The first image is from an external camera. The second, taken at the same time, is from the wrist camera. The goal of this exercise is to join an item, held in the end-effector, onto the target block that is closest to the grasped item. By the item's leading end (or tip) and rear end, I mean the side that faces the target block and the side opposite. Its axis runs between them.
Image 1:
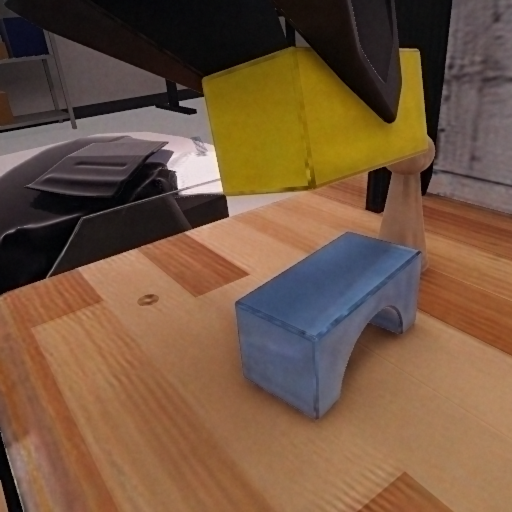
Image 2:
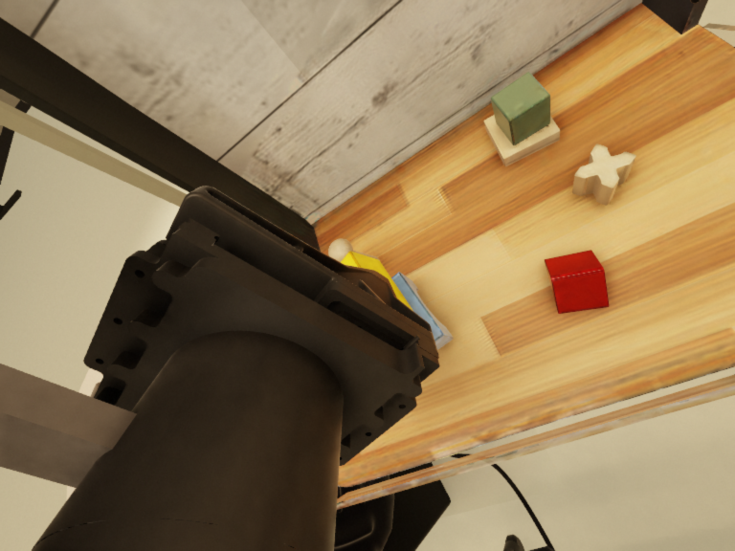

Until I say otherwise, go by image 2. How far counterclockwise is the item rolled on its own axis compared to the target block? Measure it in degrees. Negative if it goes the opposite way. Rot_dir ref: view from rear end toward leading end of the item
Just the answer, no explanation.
2

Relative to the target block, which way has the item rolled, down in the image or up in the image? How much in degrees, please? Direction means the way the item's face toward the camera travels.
2° up

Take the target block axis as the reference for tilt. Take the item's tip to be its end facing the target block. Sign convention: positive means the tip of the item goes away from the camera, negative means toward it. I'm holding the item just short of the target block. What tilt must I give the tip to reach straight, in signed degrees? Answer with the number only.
12

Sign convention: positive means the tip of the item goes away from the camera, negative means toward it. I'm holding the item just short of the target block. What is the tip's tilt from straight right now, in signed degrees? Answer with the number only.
-12
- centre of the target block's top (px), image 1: [334, 273]

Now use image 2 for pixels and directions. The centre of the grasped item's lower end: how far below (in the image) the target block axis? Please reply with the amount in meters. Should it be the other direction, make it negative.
0.0000
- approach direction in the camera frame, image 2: [0.48, 0.26, 0.84]
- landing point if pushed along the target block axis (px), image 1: [334, 274]
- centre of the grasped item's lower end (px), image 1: [334, 172]
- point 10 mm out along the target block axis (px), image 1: [334, 245]
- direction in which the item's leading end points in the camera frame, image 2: [0.67, 0.18, 0.72]
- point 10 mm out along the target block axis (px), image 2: [399, 310]
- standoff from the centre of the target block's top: 0.0327 m

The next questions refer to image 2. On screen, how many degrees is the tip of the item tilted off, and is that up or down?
8°, up

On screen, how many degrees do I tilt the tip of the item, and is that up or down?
8°, down
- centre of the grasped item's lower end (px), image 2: [386, 305]
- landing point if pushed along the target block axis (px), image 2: [405, 313]
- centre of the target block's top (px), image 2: [404, 312]

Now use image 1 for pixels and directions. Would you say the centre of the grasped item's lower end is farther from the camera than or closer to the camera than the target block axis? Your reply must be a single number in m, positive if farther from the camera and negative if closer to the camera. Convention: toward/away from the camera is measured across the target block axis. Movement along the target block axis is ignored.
-0.0005

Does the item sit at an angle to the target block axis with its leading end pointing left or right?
right

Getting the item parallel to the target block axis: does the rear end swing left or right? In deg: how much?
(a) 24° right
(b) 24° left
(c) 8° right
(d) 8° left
c
